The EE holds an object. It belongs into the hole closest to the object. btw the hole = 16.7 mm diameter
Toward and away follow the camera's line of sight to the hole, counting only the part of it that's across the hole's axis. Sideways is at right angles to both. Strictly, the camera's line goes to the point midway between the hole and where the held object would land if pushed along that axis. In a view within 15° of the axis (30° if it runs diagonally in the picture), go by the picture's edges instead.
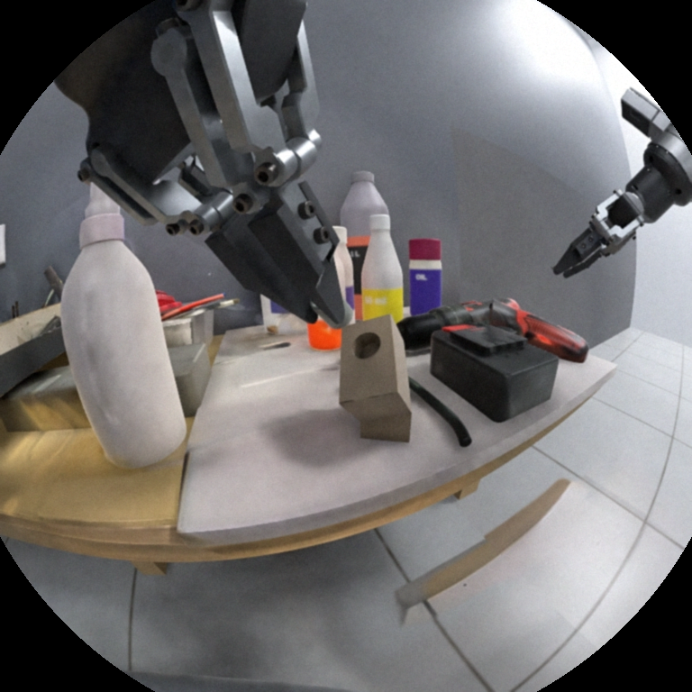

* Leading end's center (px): (340, 317)
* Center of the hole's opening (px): (365, 345)
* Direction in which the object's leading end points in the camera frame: [0.44, 0.45, 0.78]
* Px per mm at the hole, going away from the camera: 1.4
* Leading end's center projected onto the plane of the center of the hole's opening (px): (358, 343)
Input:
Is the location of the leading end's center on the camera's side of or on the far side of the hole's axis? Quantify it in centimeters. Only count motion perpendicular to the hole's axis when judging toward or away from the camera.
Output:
0.38 cm to the far side
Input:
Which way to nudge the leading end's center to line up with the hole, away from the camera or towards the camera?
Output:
Towards
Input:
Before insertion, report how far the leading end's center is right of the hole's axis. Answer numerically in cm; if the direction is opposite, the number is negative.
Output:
-0.26
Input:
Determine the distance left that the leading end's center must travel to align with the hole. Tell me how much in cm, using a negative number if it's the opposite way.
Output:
-0.26
